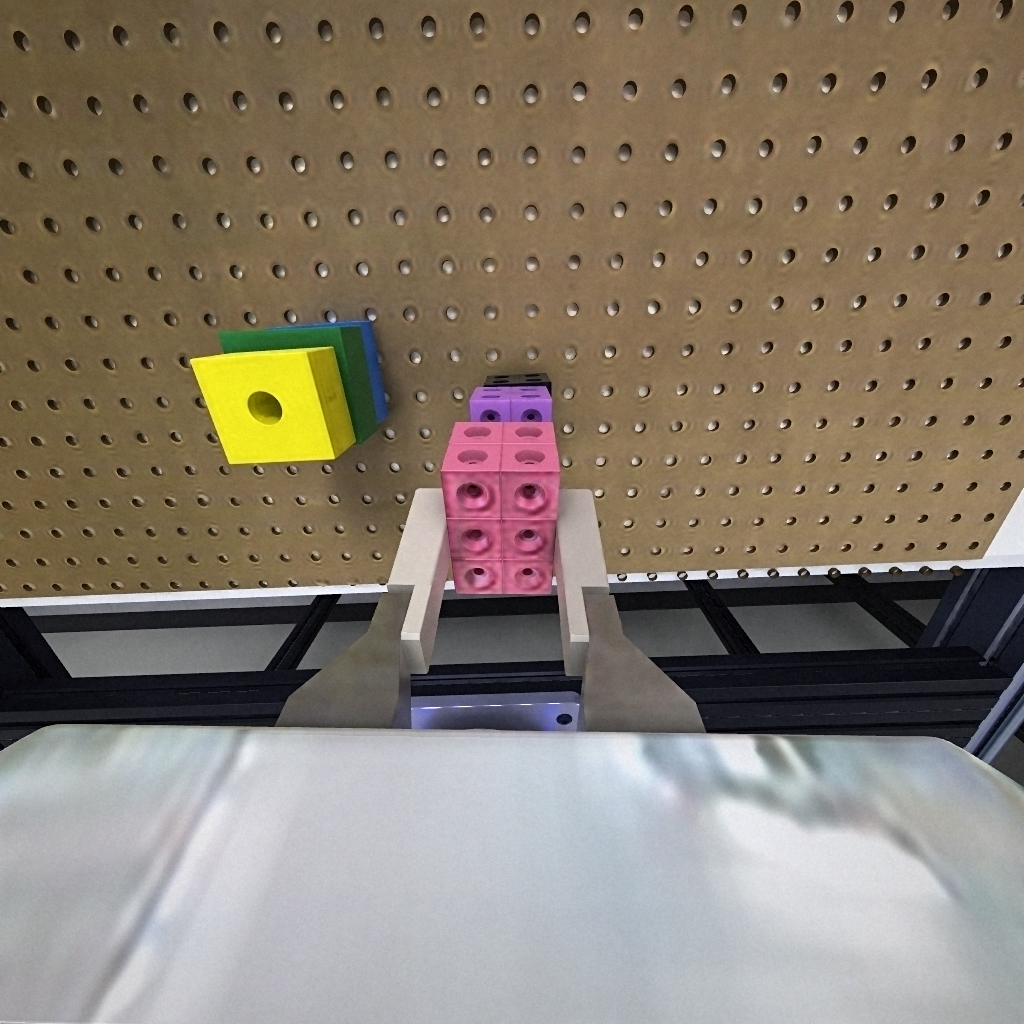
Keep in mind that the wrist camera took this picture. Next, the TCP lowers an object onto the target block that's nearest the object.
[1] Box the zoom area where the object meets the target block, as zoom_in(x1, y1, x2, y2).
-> zoom_in(350, 310, 630, 590)
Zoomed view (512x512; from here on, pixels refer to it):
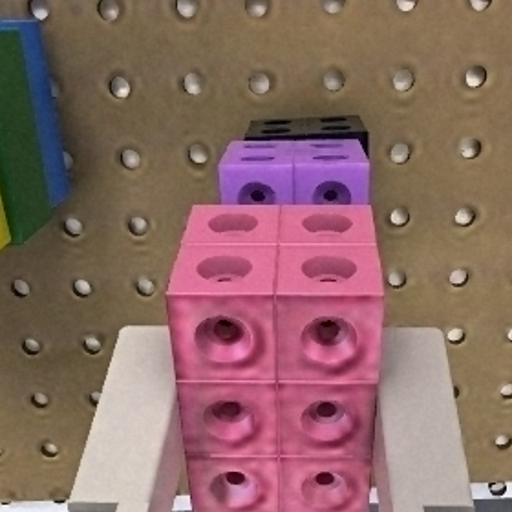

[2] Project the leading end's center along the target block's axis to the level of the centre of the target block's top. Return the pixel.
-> [285, 277]

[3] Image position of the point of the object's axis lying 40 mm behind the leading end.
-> [277, 420]

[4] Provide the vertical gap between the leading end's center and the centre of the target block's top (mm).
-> 30.5 mm

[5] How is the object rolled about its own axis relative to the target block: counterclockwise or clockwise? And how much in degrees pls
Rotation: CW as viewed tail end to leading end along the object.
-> Clockwise, 1 degree

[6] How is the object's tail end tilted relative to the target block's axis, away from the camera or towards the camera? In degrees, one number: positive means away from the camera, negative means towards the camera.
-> 10

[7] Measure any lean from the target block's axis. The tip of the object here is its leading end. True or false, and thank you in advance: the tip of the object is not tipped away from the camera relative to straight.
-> True

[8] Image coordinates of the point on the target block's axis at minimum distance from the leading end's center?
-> [294, 308]

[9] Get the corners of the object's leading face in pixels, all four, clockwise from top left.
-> [192, 203], [371, 204], [359, 410], [211, 409]

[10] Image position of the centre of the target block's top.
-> [294, 269]

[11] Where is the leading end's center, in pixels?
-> [283, 316]

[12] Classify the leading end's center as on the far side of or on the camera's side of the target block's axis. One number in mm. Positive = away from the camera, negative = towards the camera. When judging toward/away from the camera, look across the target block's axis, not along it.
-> 2.4

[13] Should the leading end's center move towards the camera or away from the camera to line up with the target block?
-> Towards

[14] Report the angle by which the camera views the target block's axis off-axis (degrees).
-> 18 degrees
